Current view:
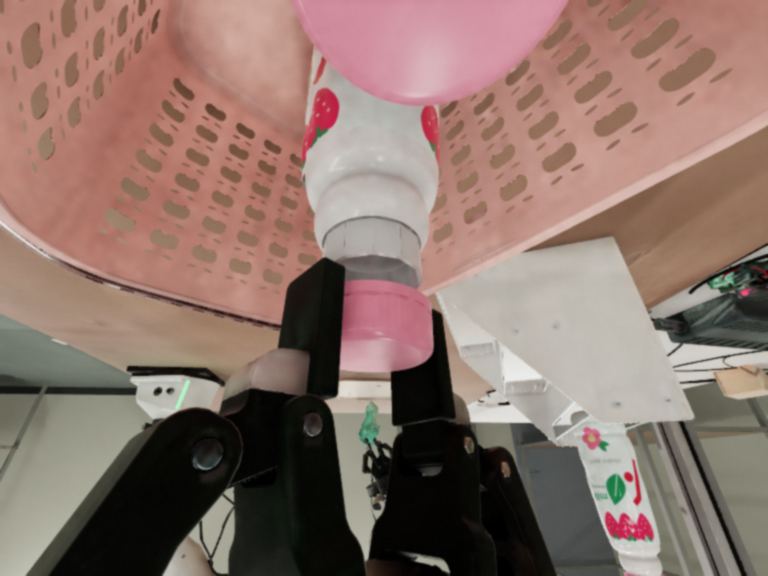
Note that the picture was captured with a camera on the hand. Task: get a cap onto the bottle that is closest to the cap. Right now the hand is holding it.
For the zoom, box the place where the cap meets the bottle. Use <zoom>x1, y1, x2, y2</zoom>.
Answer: <zoom>300, 200, 470, 370</zoom>
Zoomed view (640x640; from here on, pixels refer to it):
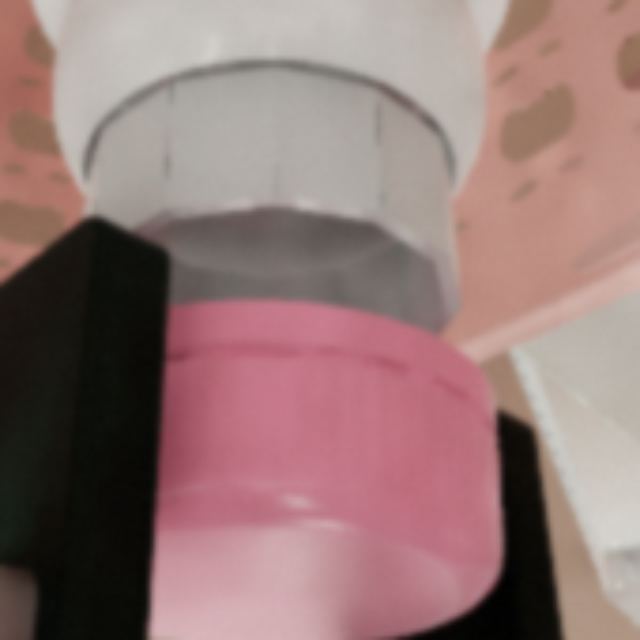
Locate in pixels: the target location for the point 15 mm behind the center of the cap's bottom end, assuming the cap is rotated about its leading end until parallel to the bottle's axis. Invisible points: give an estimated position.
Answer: (265, 577)
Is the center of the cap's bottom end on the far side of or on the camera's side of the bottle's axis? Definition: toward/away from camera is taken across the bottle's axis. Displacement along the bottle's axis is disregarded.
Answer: far side
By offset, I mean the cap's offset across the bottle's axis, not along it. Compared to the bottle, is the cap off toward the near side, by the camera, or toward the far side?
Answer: Toward the far side, 3.5 mm.
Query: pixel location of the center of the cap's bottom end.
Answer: (267, 413)
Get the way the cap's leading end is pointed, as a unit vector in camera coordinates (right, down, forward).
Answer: [0.01, -0.88, 0.48]
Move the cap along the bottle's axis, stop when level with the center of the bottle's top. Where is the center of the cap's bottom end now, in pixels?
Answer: (268, 329)
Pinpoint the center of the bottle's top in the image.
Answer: (270, 309)
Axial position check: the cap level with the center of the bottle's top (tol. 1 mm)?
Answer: no
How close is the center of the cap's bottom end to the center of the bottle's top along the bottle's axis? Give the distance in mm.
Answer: 8.7 mm
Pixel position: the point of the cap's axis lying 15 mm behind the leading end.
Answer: (261, 578)
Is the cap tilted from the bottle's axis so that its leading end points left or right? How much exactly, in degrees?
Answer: right, 1 degree
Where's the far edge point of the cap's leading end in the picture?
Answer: (266, 495)
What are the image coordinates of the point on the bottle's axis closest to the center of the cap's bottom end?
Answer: (269, 396)
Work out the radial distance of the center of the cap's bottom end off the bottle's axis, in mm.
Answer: 3.5 mm
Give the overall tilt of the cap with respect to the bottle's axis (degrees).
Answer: 1 degree
